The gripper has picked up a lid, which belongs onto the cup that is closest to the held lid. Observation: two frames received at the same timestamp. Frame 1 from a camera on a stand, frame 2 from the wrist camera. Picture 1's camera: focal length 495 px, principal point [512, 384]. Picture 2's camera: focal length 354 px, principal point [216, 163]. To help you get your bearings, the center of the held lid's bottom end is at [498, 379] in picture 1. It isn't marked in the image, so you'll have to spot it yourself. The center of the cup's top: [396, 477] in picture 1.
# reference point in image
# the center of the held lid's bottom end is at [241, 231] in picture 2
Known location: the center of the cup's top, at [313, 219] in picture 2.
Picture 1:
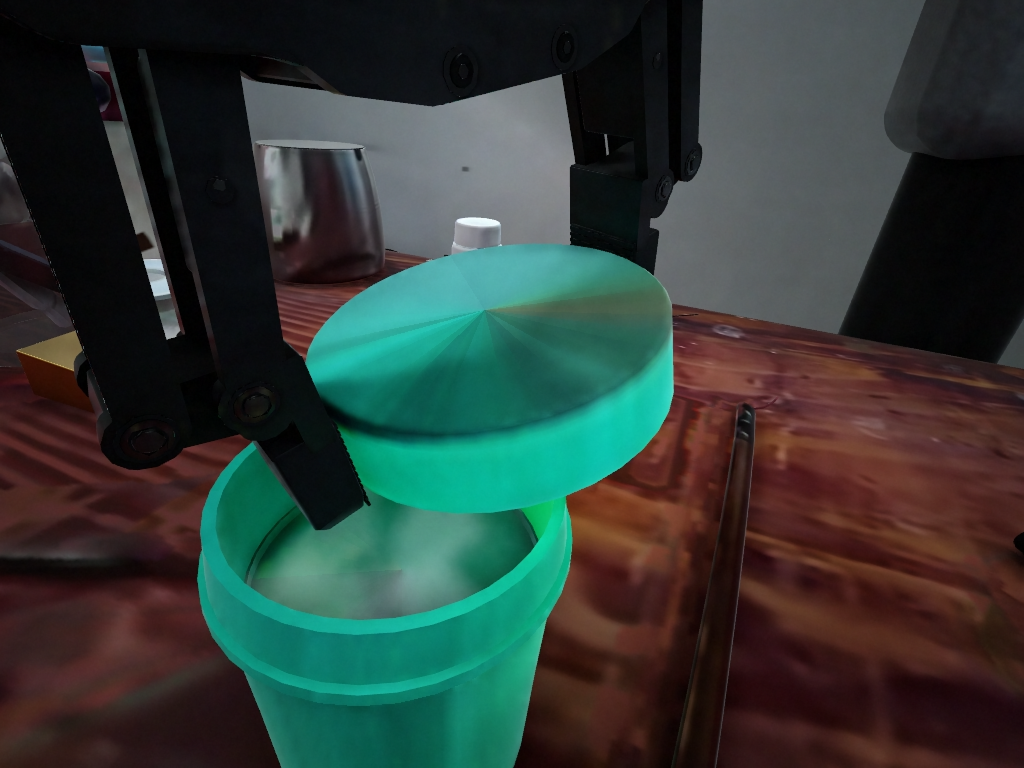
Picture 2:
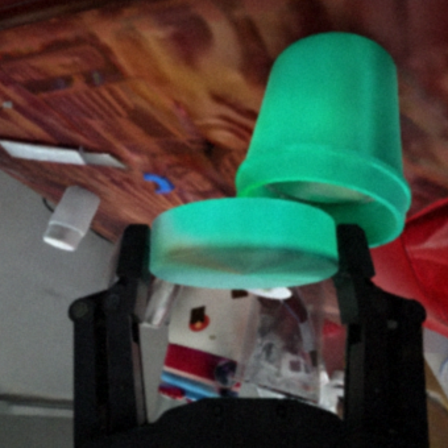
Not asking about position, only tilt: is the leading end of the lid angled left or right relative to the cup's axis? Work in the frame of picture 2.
left
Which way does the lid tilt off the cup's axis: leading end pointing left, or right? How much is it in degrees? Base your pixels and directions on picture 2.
13° left
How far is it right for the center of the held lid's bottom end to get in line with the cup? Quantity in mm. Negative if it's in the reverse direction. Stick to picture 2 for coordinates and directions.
25
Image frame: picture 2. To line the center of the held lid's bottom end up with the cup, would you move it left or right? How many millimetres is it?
25 mm right
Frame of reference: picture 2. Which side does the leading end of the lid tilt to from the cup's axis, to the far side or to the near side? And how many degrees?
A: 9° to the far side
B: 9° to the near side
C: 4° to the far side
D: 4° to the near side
D
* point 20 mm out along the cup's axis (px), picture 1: [390, 376]
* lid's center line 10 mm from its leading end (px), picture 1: [490, 336]
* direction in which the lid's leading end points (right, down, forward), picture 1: [0.14, 0.80, 0.58]
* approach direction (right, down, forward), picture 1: [-0.06, 0.88, 0.48]
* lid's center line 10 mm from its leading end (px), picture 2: [242, 259]
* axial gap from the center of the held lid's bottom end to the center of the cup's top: 11 mm
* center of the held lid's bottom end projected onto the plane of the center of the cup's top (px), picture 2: [247, 206]
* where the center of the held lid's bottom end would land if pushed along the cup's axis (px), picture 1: [495, 424]
